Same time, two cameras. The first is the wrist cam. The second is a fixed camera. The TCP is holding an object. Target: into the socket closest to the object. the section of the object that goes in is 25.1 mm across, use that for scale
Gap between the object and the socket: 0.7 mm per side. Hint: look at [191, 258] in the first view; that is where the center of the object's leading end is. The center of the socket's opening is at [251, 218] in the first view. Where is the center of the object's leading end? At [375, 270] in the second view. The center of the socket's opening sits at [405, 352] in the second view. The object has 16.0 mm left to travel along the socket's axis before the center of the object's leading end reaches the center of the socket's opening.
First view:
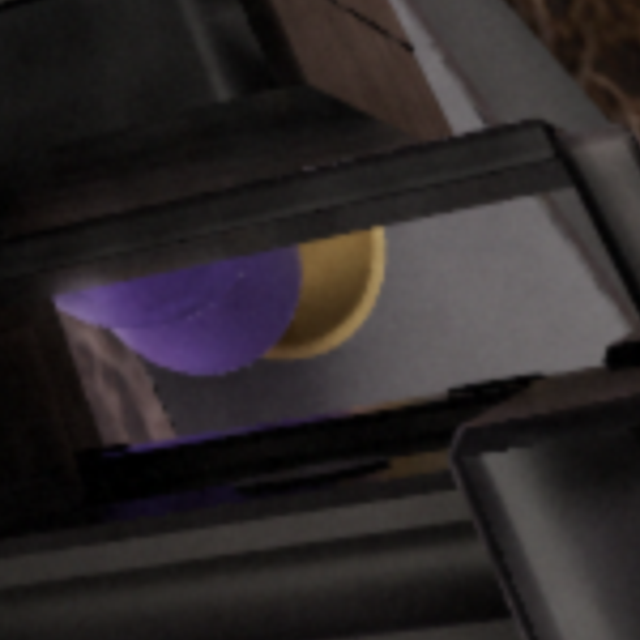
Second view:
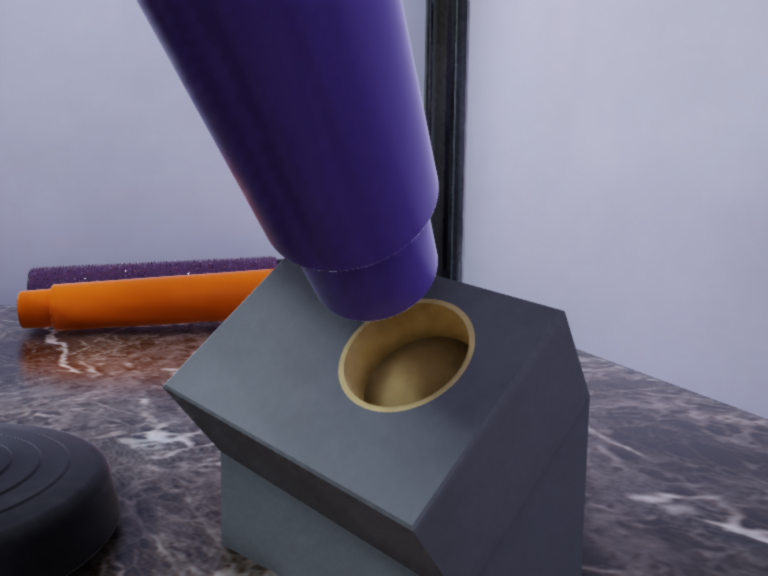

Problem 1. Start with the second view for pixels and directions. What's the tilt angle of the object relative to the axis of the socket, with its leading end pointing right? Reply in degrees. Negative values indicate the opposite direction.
-4
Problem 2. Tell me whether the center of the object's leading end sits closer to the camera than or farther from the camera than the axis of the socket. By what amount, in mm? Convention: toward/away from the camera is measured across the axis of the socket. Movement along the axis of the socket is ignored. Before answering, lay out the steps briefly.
The second view: leading end at [375, 270], socket at [405, 352]
The first view: leading end at [191, 258], socket at [251, 218]
Let g be the gap along the axis, d the offset away from the second view's camera, and s the offset to the right in the second view
s ≈ 2.3 mm
In the second view it looks 16.4 mm out along the axis: 0.71 g + 0.7 d - 0.01 s = 16.4
In the first view it looks 7.5 mm across the axis (down is positive): 0.91 d + 0.4 s = 7.5
Solving: g = 16.0 mm, d = 7.2 mm
Answer: farther, 7.2 mm
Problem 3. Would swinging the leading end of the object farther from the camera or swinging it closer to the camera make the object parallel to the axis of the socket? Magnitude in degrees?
closer, 13 degrees
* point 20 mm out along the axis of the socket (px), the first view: [201, 185]
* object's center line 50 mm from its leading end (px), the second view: [298, 59]
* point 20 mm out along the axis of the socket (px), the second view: [368, 282]
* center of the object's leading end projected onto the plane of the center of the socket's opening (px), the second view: [403, 325]
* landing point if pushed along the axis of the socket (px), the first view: [232, 281]
